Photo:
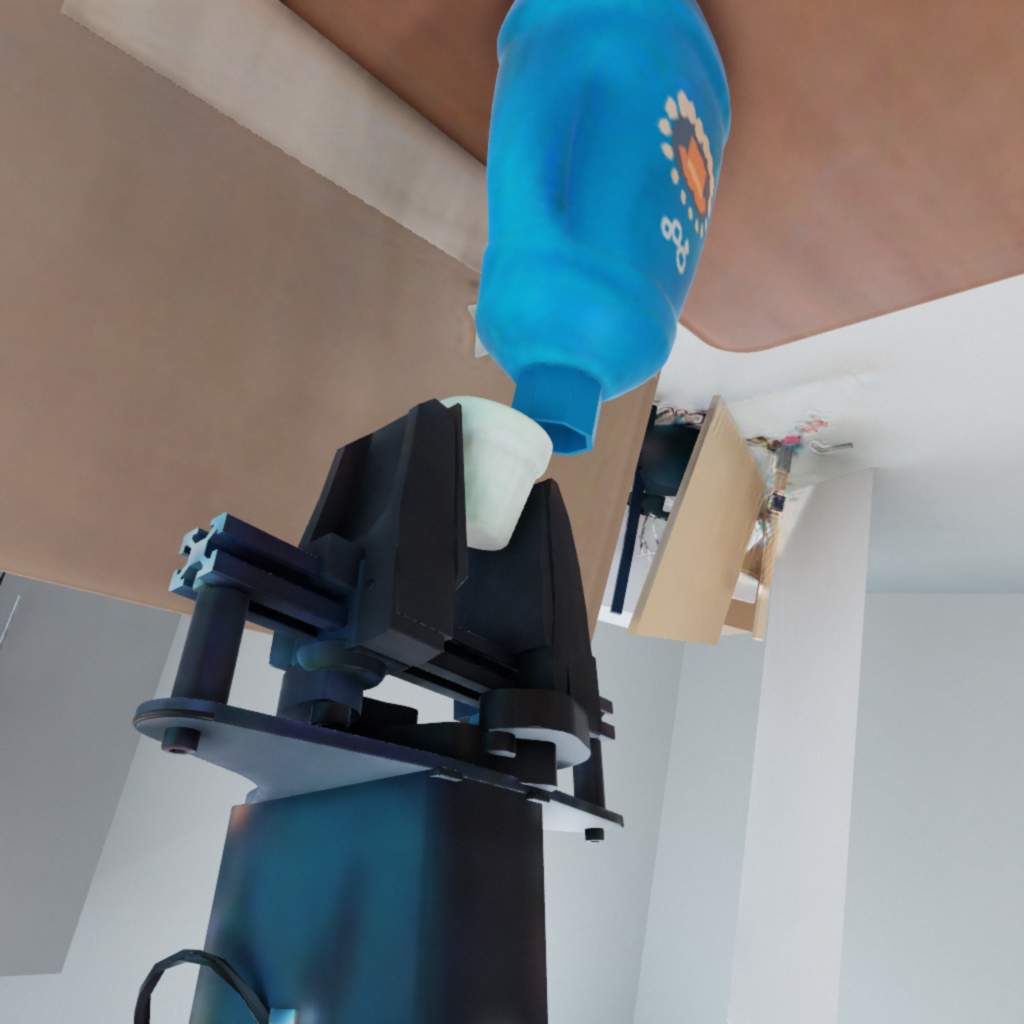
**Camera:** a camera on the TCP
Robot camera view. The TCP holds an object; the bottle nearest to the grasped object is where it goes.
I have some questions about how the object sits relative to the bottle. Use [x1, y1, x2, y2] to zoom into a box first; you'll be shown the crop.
[330, 280, 640, 590]
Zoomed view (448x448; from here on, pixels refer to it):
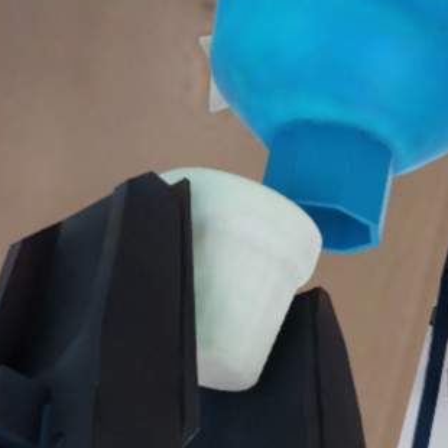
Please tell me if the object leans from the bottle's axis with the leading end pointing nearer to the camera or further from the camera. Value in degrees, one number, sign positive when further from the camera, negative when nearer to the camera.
2
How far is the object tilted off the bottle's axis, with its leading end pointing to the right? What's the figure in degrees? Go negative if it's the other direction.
6
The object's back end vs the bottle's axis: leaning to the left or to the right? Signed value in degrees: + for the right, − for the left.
-6
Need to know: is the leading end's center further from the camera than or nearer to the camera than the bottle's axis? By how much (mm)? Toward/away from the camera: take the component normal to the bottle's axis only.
nearer, 12.7 mm
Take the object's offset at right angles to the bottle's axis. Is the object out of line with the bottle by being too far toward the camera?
Yes
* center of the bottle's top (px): [319, 227]
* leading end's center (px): [238, 213]
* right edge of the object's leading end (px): [323, 241]
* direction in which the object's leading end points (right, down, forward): [0.31, -0.90, 0.30]
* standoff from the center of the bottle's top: 5.7 mm
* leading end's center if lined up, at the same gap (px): [312, 261]
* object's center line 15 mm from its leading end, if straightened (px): [215, 310]
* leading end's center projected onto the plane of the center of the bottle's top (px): [246, 177]
